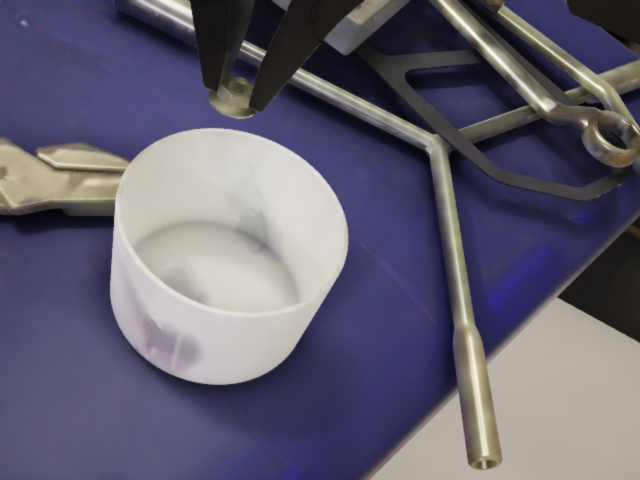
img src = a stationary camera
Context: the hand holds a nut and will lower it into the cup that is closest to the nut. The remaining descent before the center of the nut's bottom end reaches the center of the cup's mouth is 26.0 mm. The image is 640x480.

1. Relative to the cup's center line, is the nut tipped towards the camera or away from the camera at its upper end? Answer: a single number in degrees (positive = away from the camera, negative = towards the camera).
7
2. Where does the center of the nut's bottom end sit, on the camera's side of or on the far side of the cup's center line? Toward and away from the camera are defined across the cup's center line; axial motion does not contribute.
far side
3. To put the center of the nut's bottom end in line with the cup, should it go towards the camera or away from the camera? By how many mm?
17 mm towards
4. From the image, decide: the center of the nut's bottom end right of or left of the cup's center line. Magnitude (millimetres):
10 mm left
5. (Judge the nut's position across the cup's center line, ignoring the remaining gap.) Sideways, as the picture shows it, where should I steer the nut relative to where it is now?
Further right
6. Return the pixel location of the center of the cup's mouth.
[235, 215]
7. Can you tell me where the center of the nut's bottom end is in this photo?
[233, 101]
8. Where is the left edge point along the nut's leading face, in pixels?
[208, 93]
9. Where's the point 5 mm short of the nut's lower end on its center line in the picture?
[237, 87]
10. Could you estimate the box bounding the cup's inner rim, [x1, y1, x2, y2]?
[122, 131, 343, 311]
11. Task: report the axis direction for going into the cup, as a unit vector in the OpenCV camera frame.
[-0.27, 0.59, 0.76]
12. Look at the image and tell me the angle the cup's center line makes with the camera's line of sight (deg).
40
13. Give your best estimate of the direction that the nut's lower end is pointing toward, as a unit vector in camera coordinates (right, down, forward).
[-0.30, 0.67, 0.68]
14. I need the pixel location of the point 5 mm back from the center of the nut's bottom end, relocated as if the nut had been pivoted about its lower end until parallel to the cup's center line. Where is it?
[237, 88]
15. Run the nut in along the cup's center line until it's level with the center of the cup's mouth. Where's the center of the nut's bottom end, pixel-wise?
[216, 164]
